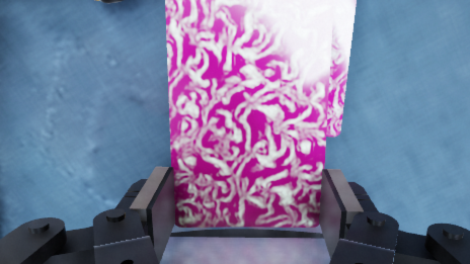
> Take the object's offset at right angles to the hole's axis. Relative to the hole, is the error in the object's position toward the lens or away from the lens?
Toward the lens
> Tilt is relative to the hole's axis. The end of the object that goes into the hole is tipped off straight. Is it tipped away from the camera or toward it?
toward
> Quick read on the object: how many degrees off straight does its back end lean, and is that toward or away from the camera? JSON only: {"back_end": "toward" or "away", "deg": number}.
{"back_end": "away", "deg": 6}
